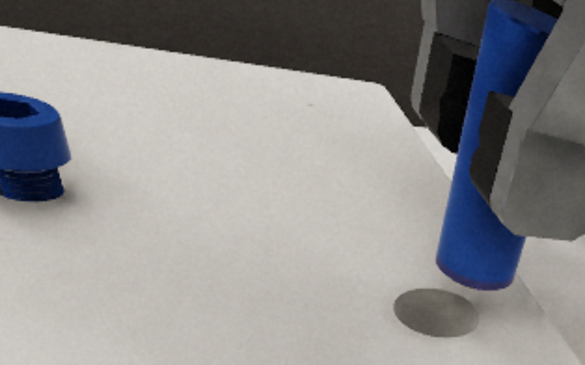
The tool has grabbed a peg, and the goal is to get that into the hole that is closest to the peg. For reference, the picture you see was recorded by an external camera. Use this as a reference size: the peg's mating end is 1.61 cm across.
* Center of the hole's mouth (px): (438,311)
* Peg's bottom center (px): (475,269)
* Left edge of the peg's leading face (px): (434,259)
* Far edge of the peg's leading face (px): (477,251)
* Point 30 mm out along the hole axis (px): (456,178)
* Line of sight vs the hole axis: 54°
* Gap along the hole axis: 8.0 mm
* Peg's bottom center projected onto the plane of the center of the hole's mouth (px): (469,300)

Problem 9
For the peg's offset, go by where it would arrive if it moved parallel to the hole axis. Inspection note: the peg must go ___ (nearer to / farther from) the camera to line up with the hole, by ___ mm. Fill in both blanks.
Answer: Nearer to, 6.2 mm

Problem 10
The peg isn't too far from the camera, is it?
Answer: Yes, it is.

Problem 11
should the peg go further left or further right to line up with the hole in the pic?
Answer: further left

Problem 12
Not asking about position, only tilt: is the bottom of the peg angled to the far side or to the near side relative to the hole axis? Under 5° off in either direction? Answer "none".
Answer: none

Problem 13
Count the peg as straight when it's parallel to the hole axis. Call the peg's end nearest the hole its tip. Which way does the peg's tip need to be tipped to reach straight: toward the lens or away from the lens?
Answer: Away from the lens, by 2°.

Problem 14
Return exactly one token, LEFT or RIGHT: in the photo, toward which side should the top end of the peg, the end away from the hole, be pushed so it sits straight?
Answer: LEFT
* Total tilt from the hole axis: 4°
